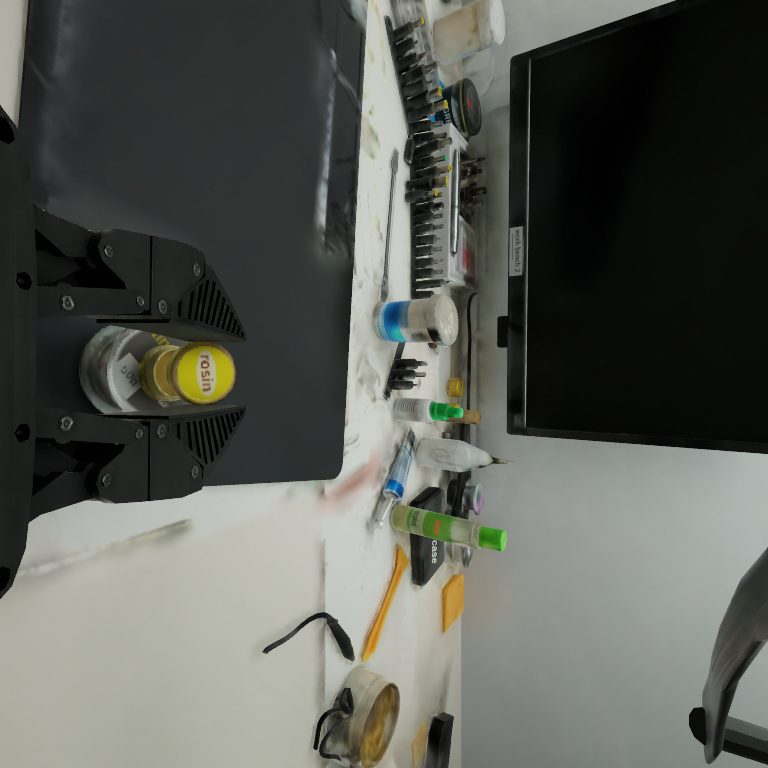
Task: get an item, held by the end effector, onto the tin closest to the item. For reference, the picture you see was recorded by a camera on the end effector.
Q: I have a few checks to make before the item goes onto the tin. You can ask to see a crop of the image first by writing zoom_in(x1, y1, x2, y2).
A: zoom_in(100, 310, 280, 490)
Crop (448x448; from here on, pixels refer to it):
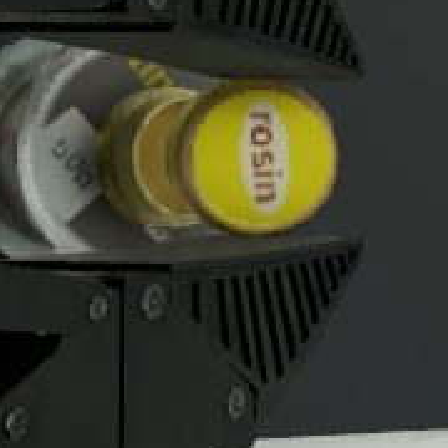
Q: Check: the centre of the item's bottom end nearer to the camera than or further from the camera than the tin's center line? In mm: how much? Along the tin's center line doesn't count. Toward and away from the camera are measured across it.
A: 6.2 mm nearer
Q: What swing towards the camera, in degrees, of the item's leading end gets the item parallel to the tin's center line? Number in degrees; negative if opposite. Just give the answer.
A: 18
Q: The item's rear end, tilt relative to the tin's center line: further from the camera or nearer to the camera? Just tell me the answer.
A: Nearer
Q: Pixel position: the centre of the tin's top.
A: (194, 157)
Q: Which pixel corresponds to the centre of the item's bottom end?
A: (250, 157)
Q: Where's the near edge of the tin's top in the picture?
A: (131, 156)
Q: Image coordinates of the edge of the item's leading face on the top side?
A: (250, 79)
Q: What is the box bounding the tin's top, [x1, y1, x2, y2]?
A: [132, 93, 251, 221]
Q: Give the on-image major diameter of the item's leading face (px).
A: 163
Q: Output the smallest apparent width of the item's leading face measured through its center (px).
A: 155
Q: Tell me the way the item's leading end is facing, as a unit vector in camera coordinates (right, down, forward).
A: [-0.64, -0.01, 0.77]
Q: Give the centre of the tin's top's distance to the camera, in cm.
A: 25.0 cm
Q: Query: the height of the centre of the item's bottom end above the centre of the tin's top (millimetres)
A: 27.4
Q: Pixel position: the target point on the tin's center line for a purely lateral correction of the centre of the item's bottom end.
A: (278, 158)
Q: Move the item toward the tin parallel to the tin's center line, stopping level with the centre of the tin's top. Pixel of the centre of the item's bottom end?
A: (166, 156)
